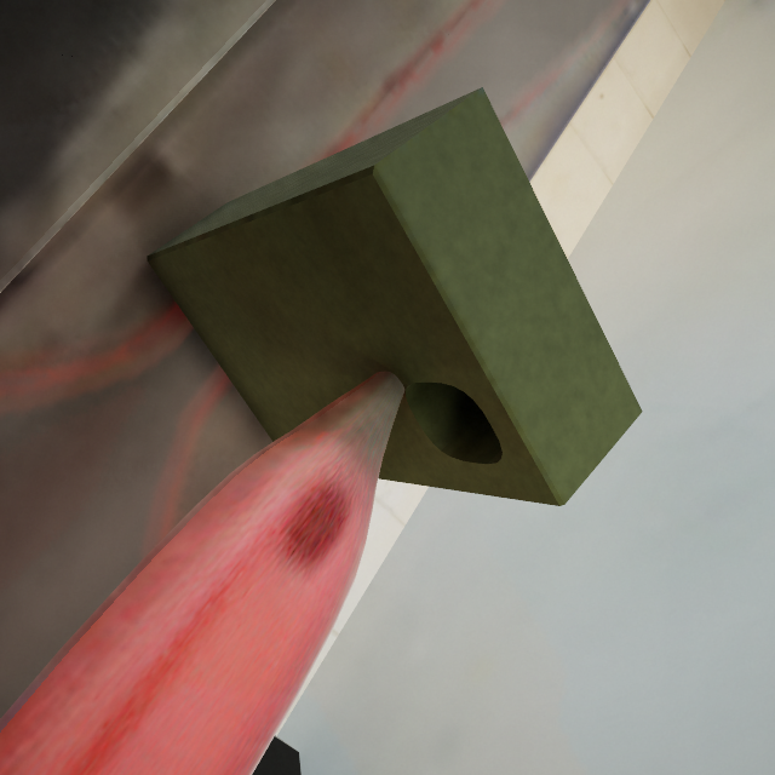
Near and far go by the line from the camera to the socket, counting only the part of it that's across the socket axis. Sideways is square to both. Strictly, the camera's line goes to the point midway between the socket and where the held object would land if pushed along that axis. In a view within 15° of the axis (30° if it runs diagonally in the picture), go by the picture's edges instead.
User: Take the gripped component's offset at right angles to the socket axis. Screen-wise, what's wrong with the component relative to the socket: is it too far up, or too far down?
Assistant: It's too far up on the screen.

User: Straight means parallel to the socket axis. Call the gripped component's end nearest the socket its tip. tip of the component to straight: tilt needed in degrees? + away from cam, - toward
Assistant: -5.9°

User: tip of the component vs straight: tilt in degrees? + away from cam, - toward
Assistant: +5.9°

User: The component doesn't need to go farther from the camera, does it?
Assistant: No, it doesn't.

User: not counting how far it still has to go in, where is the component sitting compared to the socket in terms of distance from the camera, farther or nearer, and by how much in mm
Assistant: farther, 4 mm

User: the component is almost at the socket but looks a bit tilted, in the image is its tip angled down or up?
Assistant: its tip is angled up.

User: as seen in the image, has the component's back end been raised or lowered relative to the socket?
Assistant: it's been lowered.

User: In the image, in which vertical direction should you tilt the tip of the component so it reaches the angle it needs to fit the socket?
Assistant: Down
